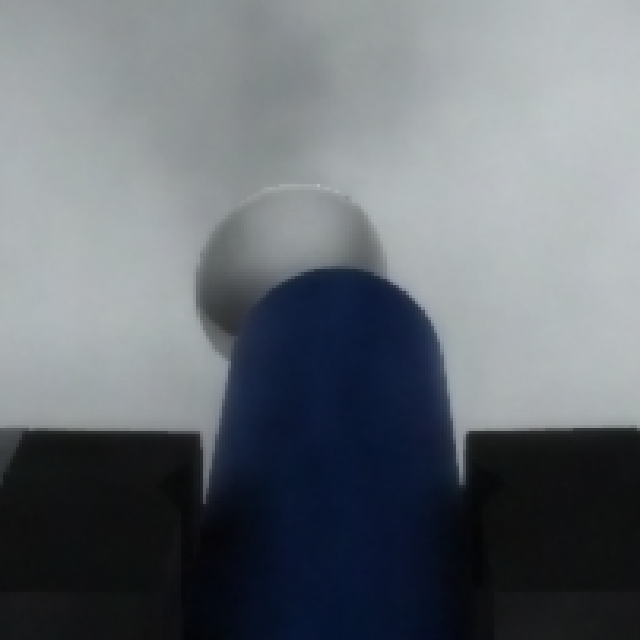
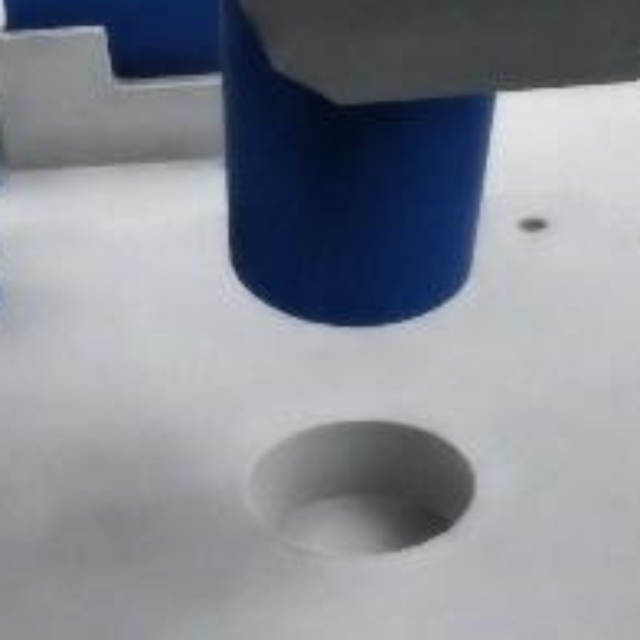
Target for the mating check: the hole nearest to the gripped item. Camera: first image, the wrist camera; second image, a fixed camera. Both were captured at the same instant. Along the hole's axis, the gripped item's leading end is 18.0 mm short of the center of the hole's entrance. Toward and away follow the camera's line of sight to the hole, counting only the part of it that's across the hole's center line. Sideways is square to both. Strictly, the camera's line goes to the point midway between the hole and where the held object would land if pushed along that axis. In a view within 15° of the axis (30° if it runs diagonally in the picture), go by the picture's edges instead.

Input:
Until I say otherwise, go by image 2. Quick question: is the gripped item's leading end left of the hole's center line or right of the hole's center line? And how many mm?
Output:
0.0 mm
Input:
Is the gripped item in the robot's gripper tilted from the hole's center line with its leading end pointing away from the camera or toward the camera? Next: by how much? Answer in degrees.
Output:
Away, 12°
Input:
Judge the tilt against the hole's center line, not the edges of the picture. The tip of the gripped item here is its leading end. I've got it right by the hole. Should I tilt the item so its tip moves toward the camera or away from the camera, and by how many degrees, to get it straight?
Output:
Tip toward the camera, 12°
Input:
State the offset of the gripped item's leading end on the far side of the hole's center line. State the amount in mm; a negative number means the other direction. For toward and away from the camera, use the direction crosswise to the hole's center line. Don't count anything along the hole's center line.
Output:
0.0
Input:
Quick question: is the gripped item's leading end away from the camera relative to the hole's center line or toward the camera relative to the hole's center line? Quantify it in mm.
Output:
0.0 mm
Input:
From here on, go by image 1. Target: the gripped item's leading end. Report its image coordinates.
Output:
(337, 371)
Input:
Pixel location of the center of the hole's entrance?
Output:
(292, 282)
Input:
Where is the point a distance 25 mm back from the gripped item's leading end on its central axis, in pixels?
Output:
(333, 578)
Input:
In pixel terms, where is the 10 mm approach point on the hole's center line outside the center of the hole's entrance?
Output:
(315, 327)
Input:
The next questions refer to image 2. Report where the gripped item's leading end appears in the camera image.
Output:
(350, 255)
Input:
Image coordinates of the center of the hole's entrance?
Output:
(358, 480)
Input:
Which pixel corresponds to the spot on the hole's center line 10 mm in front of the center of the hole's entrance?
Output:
(354, 362)
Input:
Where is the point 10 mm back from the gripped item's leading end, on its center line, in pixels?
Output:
(357, 117)
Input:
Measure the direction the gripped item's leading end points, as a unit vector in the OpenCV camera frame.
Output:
[-0.01, 0.73, 0.68]
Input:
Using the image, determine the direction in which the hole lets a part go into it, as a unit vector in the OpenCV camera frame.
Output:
[0.06, 0.86, 0.51]
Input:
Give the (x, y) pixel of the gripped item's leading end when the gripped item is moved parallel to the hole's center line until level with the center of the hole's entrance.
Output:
(359, 480)
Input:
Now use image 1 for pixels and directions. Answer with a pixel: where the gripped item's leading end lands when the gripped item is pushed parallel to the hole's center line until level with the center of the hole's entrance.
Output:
(293, 282)
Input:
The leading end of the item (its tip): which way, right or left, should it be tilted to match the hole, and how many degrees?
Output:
Left, 12°
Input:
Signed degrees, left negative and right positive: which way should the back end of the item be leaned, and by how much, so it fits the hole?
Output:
+12°
